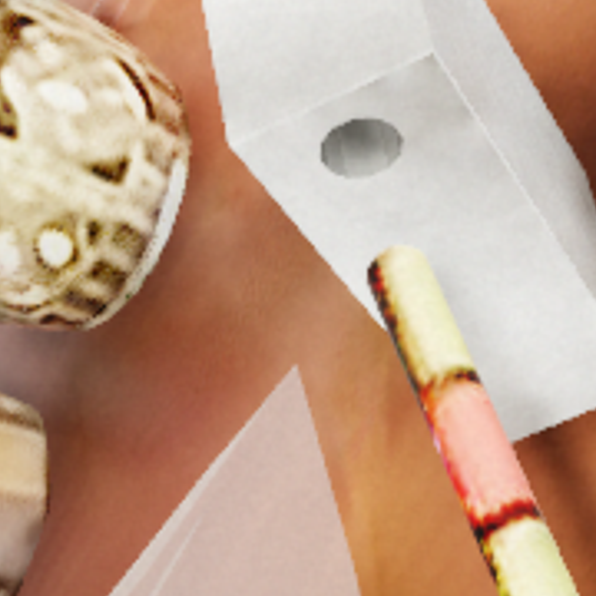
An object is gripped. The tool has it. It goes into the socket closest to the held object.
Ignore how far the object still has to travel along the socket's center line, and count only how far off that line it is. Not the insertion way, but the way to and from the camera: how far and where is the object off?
3 mm too far from the camera
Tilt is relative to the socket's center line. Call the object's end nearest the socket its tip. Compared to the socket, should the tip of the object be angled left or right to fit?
Right.
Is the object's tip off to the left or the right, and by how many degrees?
The left, 8°
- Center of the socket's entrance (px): x=361, y=148
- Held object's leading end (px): x=392, y=260
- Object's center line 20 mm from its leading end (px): x=452, y=398
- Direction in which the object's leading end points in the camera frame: [-0.35, -0.80, 0.48]
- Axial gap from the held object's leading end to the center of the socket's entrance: 14 mm
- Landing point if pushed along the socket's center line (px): x=371, y=167
